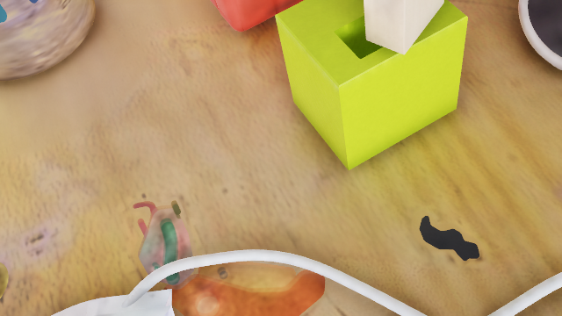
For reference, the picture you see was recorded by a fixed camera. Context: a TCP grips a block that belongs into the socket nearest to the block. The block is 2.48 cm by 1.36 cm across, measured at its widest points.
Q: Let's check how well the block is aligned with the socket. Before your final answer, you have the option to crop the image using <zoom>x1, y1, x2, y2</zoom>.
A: <zoom>240, 0, 470, 230</zoom>
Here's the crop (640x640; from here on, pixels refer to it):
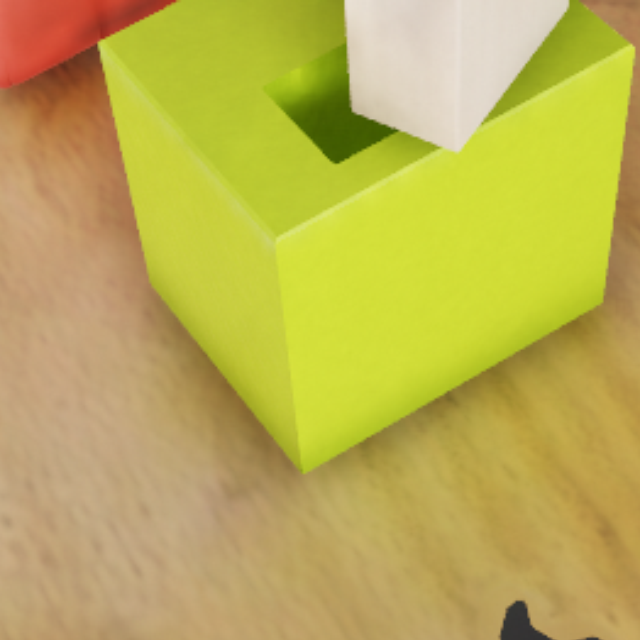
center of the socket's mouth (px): (395, 73)
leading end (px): (460, 60)
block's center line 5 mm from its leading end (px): (460, 27)
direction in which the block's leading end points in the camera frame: [0.16, 0.54, 0.83]

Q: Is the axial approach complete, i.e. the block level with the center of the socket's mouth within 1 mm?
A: yes
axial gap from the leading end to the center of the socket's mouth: 0.5 mm
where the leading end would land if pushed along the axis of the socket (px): (460, 63)
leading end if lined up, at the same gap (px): (395, 70)

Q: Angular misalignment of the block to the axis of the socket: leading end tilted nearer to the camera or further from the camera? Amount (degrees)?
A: 1° further

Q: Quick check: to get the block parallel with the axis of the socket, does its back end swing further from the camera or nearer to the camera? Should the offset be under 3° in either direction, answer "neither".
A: neither

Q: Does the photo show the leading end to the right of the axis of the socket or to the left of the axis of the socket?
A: right

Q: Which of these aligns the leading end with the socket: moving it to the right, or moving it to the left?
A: left

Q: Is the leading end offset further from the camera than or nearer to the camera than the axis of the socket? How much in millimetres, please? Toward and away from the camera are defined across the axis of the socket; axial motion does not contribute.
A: 1.1 mm further

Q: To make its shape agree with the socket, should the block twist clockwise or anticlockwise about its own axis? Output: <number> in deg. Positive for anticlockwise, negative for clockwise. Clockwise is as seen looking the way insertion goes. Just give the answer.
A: -24

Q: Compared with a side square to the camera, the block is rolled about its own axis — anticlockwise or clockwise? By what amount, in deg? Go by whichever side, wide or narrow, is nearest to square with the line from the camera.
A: 29° clockwise
